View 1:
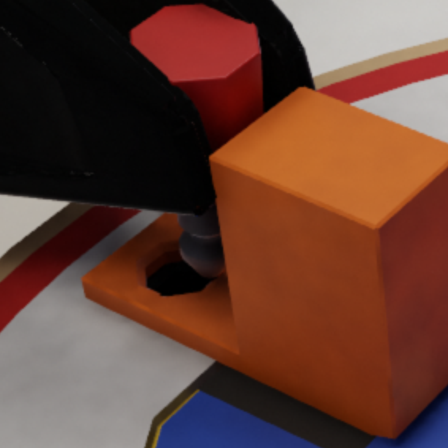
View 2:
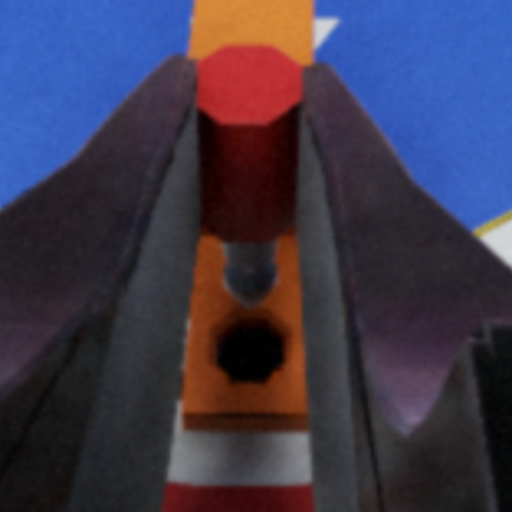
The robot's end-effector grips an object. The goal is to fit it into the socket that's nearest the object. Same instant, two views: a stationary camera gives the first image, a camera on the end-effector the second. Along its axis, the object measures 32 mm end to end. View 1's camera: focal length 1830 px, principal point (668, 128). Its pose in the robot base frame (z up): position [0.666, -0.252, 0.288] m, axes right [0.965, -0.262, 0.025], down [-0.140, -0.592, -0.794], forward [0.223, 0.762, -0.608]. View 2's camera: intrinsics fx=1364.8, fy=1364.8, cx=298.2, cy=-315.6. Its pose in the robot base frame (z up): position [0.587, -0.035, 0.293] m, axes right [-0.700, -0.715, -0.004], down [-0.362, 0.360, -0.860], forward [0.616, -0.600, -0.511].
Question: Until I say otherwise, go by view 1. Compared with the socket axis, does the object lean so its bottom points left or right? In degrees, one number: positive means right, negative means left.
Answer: -4
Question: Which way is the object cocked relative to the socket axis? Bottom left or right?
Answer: left
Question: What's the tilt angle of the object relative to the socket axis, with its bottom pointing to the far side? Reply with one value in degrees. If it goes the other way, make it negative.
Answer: 4
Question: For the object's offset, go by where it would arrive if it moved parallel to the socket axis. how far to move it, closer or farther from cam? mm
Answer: farther, 3.4 mm
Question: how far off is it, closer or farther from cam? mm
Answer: closer, 3.4 mm
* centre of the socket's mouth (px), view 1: (180, 266)
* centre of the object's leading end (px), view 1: (210, 271)
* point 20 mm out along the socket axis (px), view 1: (153, 119)
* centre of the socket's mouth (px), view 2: (249, 346)
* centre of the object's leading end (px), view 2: (251, 301)
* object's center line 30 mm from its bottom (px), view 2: (246, 92)
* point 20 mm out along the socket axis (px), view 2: (244, 226)
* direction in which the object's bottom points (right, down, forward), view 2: [0.00, 0.91, 0.42]
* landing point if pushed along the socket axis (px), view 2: (251, 309)
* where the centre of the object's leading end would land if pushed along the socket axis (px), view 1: (212, 281)
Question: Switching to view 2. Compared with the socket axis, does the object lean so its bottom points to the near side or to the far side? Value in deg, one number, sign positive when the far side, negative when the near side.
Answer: -6
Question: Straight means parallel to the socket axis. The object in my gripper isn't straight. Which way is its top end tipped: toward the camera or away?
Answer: Away from the camera.
